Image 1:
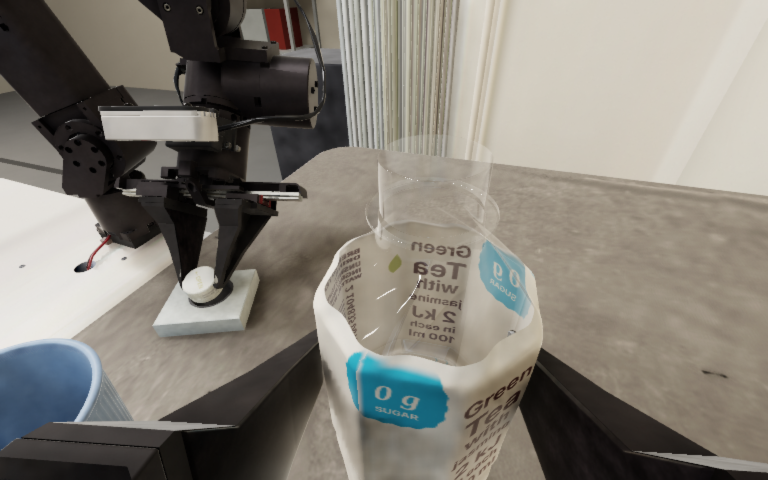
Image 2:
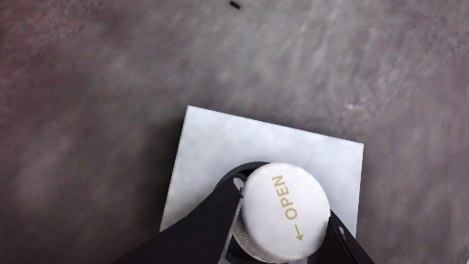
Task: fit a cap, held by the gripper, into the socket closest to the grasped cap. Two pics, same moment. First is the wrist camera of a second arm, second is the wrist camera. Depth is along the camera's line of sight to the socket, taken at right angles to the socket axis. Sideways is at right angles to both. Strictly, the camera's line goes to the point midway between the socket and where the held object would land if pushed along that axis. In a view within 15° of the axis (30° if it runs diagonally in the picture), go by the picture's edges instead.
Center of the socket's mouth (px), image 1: (211, 292)
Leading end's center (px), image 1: (206, 288)
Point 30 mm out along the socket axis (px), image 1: (199, 267)
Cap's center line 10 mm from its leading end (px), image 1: (201, 282)
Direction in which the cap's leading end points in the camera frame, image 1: [0.05, 0.64, 0.77]
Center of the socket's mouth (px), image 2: (260, 215)
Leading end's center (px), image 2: (270, 216)
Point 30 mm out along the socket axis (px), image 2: (287, 221)
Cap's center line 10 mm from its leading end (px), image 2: (281, 210)
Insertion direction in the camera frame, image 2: [-0.16, 0.20, 0.97]
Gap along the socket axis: 0.0051 m
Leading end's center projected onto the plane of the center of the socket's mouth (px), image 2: (266, 215)
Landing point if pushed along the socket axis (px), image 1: (208, 292)
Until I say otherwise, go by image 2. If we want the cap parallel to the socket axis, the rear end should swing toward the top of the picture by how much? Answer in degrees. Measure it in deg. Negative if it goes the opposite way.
-13.2
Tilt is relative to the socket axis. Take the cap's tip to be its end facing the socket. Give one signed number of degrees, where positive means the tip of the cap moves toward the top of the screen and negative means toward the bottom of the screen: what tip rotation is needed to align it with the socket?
13.2
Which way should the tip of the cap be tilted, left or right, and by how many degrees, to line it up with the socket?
Right, 4.7 degrees
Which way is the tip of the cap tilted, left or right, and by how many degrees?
Left, 4.7 degrees
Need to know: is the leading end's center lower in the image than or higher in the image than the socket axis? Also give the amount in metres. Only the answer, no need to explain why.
Lower, 0.0002 m
